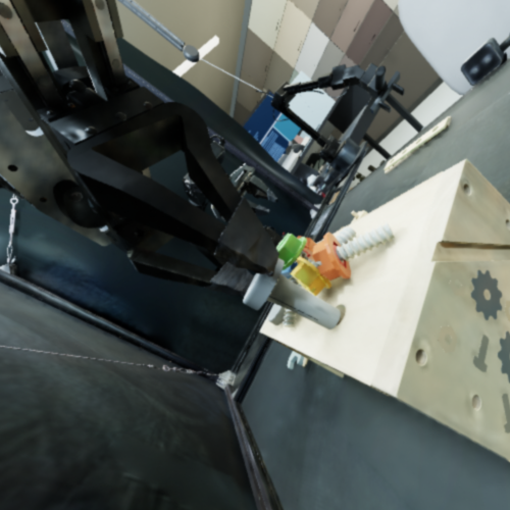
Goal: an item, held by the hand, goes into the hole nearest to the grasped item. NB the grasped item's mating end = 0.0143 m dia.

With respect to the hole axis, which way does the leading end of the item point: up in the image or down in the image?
up
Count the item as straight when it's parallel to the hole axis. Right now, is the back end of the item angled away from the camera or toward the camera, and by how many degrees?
Away from the camera, 3 degrees
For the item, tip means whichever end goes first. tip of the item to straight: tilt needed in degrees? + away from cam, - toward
+3°
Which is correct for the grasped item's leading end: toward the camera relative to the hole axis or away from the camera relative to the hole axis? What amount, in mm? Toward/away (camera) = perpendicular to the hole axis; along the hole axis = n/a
toward, 3 mm
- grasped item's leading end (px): [333, 319]
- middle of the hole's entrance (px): [336, 315]
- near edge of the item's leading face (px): [338, 322]
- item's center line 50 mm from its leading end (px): [263, 281]
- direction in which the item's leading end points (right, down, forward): [0.86, 0.48, 0.17]
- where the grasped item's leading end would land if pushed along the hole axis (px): [335, 320]
